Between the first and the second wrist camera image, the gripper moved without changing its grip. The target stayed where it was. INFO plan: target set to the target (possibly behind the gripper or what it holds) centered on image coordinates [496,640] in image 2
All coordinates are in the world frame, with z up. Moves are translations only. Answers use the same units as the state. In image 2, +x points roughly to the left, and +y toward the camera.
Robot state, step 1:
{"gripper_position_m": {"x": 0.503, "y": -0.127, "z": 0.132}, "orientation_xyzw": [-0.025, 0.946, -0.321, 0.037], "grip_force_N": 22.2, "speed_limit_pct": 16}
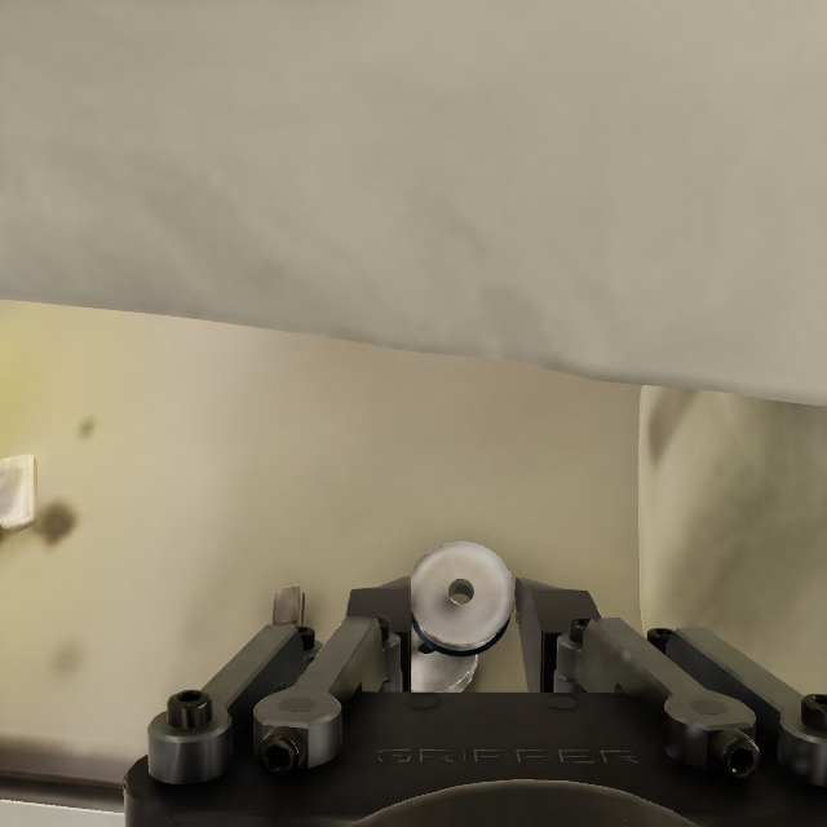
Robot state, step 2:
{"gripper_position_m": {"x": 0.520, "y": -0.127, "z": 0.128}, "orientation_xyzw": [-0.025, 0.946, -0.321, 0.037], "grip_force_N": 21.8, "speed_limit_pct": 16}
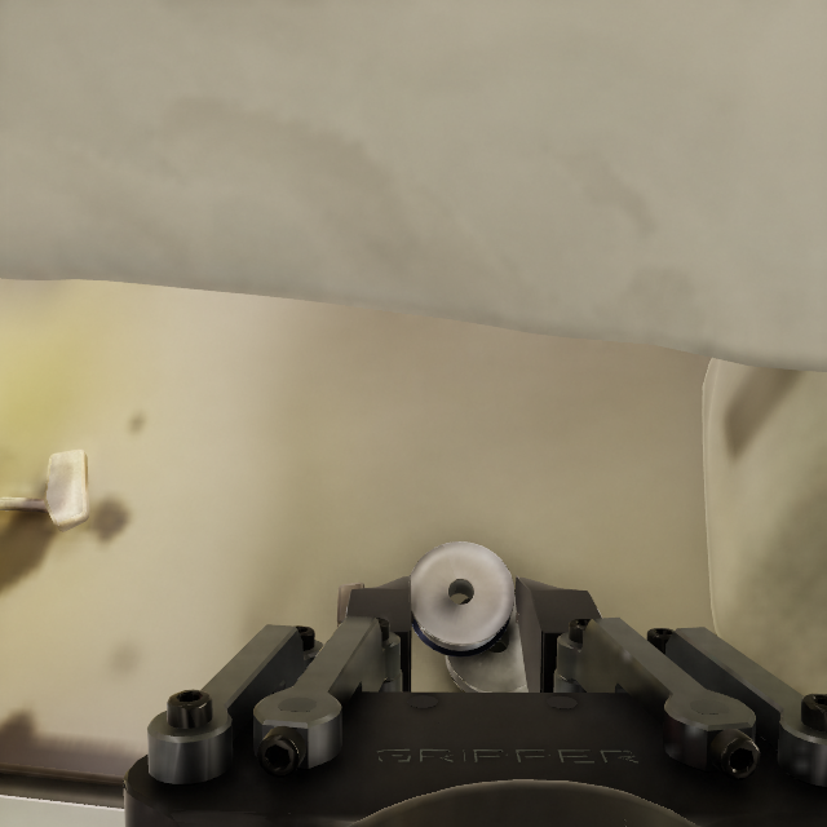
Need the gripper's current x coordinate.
0.520
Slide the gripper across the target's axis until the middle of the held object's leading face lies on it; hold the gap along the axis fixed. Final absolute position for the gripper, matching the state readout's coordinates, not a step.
{"x": 0.511, "y": -0.120, "z": 0.128}
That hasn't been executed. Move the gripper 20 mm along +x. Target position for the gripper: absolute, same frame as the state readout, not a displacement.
{"x": 0.540, "y": -0.127, "z": 0.128}
